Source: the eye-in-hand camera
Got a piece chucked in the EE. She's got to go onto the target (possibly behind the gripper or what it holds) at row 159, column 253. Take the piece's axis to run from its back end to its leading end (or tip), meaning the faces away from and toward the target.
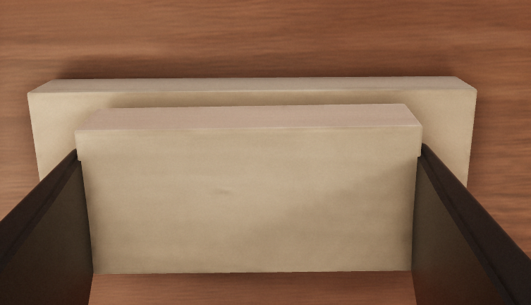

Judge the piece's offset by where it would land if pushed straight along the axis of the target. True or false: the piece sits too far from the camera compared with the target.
True

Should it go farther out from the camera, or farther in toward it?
Farther in toward the camera, 2.0 mm.
